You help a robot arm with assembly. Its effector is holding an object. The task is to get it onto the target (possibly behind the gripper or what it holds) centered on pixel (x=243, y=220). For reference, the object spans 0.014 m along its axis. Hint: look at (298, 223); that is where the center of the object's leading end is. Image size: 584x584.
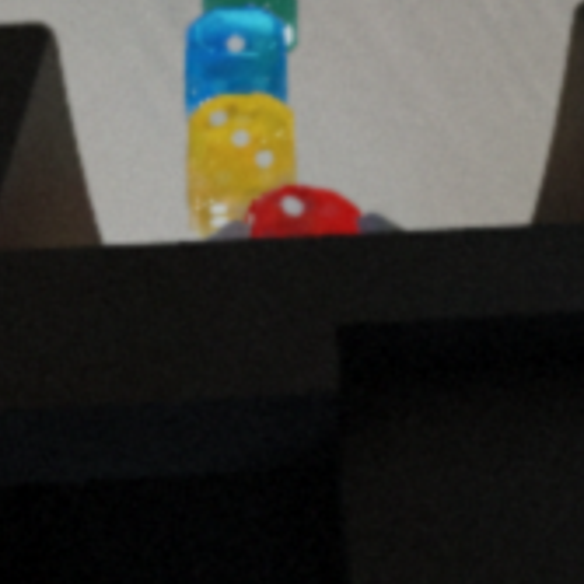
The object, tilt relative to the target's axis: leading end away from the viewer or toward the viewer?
Away

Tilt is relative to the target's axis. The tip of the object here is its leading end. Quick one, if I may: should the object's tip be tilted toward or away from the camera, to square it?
Toward

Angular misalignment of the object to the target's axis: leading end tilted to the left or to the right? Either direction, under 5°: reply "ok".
ok

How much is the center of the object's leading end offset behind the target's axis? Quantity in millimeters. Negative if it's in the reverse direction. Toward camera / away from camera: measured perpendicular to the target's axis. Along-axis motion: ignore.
-6.2

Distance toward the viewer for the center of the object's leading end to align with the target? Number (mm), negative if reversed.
-6.2
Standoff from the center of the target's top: 4.1 mm
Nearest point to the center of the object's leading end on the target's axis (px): (243, 253)
